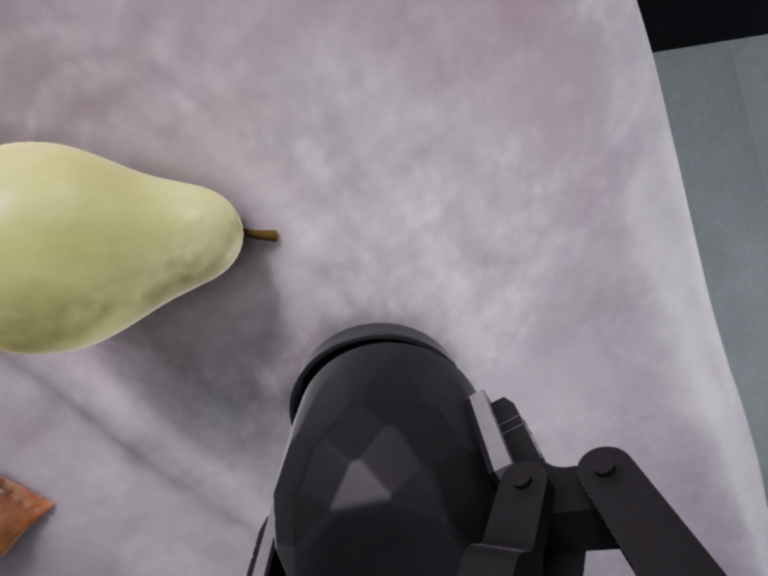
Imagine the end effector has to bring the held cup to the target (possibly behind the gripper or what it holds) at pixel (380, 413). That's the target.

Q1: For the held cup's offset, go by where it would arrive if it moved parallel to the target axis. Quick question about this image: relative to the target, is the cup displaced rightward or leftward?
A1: It's displaced rightward.
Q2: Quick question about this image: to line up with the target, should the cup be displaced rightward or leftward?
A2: It should be displaced leftward.
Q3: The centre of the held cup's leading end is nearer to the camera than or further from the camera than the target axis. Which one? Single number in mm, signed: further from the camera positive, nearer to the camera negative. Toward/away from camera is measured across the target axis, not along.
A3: -9.9
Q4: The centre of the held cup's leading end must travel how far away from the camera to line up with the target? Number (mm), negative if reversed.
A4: +9.9
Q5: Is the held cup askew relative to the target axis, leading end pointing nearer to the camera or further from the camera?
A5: further
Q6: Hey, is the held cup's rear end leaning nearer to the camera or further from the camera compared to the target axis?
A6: nearer
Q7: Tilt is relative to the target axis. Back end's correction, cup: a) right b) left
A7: a
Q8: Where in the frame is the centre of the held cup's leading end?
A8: [390, 428]
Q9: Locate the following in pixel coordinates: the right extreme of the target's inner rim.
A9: [465, 407]
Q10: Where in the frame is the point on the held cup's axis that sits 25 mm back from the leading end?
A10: [389, 469]
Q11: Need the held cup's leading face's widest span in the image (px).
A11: 186 px
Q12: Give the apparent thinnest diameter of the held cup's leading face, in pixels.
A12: 163 px
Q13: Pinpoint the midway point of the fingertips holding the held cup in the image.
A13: [389, 459]
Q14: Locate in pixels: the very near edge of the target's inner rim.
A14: [374, 339]
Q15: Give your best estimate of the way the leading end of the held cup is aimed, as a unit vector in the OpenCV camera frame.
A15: [0.03, -0.27, 0.96]
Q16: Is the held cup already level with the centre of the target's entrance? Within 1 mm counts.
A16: no
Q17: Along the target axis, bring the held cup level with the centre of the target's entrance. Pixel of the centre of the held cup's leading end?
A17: [387, 395]
